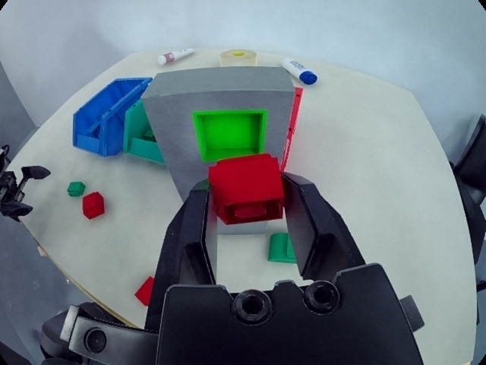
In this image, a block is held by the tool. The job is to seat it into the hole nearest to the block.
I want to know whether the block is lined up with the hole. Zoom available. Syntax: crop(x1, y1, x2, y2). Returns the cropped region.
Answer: crop(170, 80, 330, 240)
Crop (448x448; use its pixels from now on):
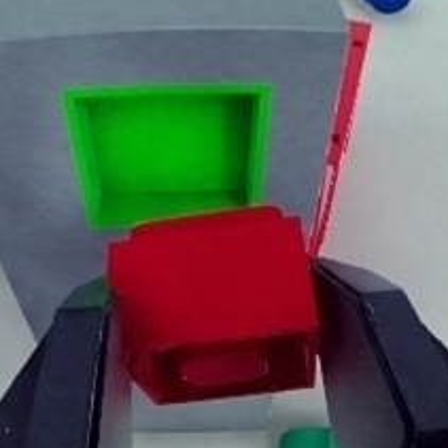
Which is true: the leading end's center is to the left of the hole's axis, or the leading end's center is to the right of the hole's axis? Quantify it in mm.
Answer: 8.5 mm right
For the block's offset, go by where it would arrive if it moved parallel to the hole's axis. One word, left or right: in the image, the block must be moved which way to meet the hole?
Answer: left
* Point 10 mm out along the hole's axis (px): (168, 196)
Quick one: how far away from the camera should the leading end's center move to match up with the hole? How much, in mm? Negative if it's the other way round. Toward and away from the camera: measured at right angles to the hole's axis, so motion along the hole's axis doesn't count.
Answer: 0.8
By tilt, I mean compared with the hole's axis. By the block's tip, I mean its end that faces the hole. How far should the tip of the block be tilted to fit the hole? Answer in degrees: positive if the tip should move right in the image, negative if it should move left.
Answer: +3°
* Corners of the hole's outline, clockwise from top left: (73, 97), (260, 92), (249, 219), (97, 222)
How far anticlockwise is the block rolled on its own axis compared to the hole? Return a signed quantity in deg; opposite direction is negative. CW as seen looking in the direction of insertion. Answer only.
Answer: 10
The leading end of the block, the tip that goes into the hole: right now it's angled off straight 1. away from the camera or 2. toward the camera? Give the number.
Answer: 2
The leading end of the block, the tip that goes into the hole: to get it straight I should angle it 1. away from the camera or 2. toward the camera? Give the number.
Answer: 1
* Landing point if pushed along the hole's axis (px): (210, 160)
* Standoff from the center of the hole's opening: 25.3 mm
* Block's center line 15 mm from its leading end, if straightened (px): (216, 321)
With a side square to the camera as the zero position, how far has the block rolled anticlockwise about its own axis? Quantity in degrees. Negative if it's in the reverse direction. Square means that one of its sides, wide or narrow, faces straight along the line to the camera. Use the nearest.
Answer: 6
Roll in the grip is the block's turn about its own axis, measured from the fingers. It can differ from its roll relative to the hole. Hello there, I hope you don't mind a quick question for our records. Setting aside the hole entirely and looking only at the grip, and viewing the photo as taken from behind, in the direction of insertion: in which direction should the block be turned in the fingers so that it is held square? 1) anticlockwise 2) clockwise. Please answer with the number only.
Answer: 2
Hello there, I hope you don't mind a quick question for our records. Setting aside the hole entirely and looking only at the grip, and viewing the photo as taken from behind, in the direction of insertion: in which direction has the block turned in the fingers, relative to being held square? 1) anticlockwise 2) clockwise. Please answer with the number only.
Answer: 1
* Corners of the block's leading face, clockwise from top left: (124, 223), (282, 200), (287, 275), (160, 292)
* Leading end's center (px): (214, 251)
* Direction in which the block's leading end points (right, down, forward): [-0.06, -0.89, 0.46]
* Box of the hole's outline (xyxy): [73, 92, 260, 222]
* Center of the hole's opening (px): (169, 163)
